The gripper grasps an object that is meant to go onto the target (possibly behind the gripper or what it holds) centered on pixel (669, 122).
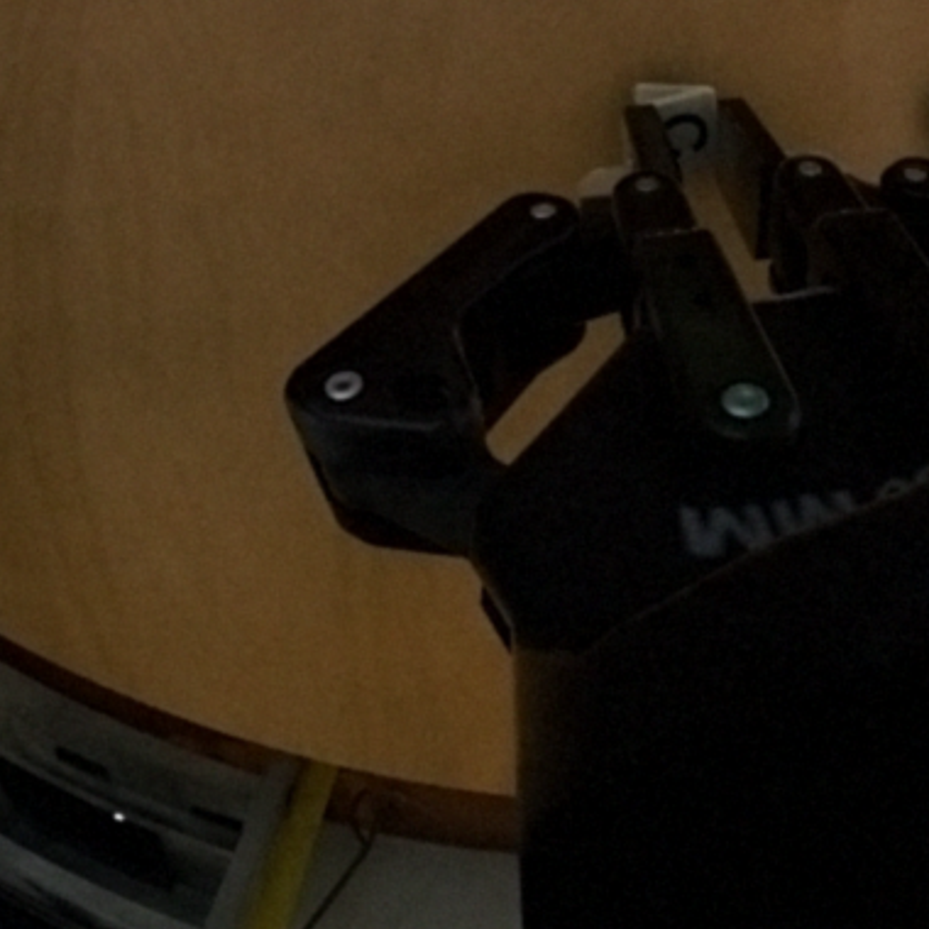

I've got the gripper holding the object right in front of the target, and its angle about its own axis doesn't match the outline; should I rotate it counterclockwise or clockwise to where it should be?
Rotate it 17° clockwise.
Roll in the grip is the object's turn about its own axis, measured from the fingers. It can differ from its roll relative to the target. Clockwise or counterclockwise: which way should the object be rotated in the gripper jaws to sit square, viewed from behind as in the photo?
Clockwise
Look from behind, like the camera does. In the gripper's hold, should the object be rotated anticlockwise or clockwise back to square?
It should be rotated clockwise by 11 degrees.
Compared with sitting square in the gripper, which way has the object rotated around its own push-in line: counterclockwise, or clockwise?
It has rotated counterclockwise, by 11 degrees.
